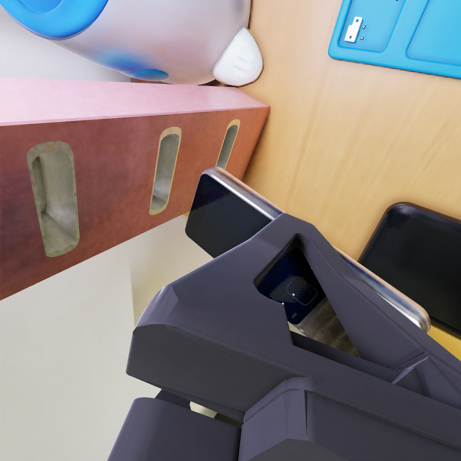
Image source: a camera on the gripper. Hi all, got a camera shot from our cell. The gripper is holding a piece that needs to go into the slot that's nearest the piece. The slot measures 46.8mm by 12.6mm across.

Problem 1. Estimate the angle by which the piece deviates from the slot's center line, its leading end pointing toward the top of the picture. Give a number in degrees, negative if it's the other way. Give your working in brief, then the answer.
Leading end at [195, 199]
50 mm back along its center line: [273, 258]
If it were straight, that would be at [274, 257]
The difference has a component of 1.5 px toward the bottom of the picture
At about 2.16 px/mm, that's 1.5 / 2.16 = 0.7 mm
Its rear end leans asin(0.7 / 50) = 1° that way, so its leading end points toward the top of the picture
Answer: +1

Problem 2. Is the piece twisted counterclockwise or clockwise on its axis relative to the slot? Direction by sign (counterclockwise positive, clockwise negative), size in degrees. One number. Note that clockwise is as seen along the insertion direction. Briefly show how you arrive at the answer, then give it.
Across its leading end, its midline runs from [187, 226] to [205, 166]
Matched to the slot, that would run from [187, 226] to [205, 167]
So it's rolled about 0°
Answer: 0

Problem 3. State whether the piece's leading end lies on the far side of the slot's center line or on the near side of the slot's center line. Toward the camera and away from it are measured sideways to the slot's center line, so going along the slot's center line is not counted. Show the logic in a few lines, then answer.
Leading end at [195, 199], slot at [164, 175]
Gap along the axis ≈ 22.6 mm
Pushed straight in, it lands at [166, 176]
Its miss has a component of 2.2 px to the far side
Scale that way ≈ 1.12 px/mm
Offset = 2.2 / 1.12 = 2.0 mm
Answer: Far side

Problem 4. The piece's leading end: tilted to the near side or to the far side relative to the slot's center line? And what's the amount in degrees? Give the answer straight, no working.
0 degrees

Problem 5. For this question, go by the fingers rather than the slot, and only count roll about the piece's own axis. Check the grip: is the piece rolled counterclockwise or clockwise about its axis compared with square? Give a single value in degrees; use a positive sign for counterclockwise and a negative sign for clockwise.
0
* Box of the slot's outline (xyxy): [151, 133, 179, 210]
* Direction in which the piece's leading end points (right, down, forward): [-0.76, -0.59, 0.29]
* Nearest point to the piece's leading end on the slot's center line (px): [194, 197]
